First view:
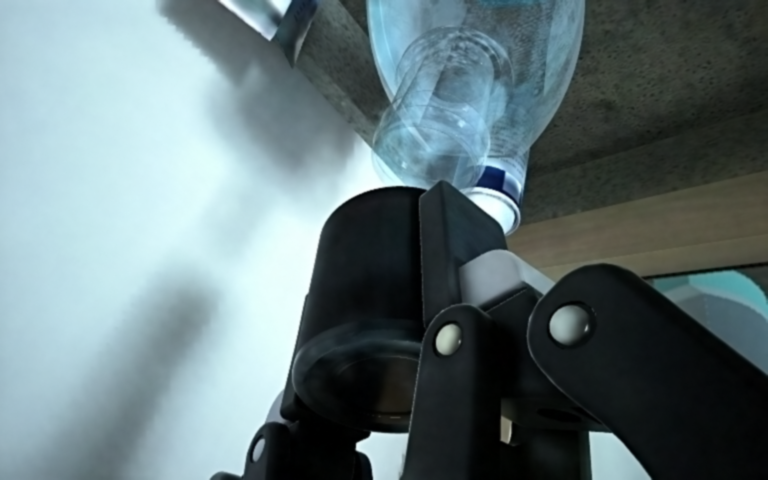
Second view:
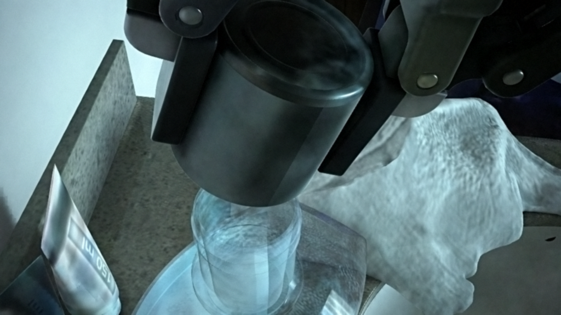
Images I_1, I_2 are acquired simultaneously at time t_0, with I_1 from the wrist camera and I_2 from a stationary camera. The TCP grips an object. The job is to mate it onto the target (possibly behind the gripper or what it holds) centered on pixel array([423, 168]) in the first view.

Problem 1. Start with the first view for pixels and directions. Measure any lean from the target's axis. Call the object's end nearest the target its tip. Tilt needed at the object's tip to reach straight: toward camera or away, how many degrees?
Toward, 15°

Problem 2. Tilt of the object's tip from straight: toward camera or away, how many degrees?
Away, 15°

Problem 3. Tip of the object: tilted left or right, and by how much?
Left by 11°

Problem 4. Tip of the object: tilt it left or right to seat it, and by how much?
Right by 11°

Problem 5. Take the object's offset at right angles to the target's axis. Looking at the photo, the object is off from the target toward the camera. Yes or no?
No

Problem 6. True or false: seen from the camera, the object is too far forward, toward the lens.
False
